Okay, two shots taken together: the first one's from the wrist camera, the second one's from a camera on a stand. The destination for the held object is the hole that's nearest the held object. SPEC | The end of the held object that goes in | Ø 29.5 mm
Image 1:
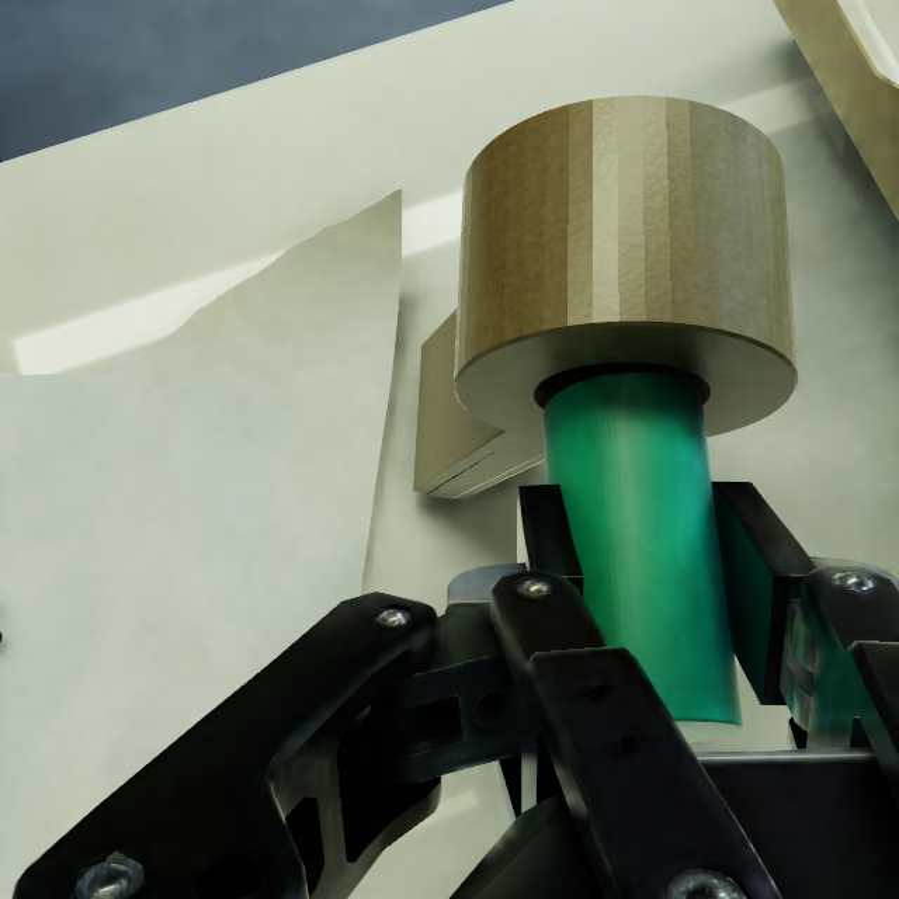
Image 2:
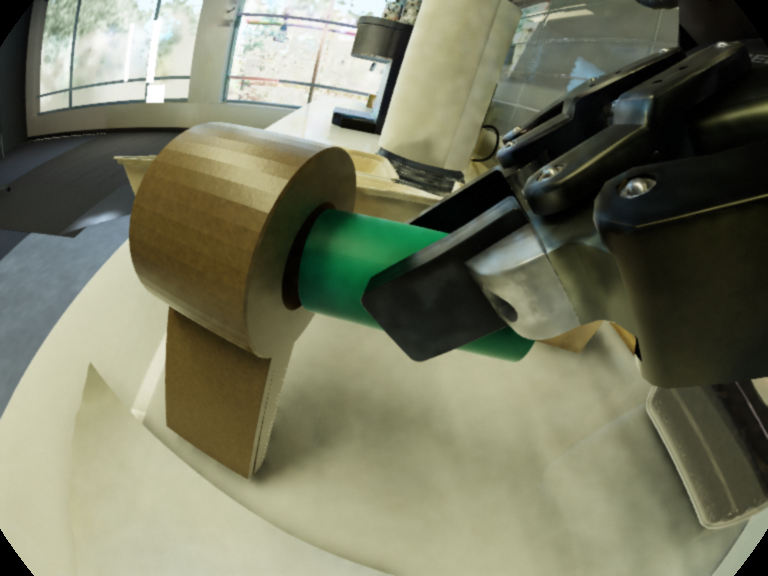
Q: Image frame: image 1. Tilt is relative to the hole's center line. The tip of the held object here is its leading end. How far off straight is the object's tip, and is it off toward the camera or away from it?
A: 6°, away from the camera

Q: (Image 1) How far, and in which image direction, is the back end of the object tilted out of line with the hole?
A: 5° to the right

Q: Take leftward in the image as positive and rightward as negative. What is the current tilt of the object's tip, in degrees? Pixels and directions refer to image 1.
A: 5°
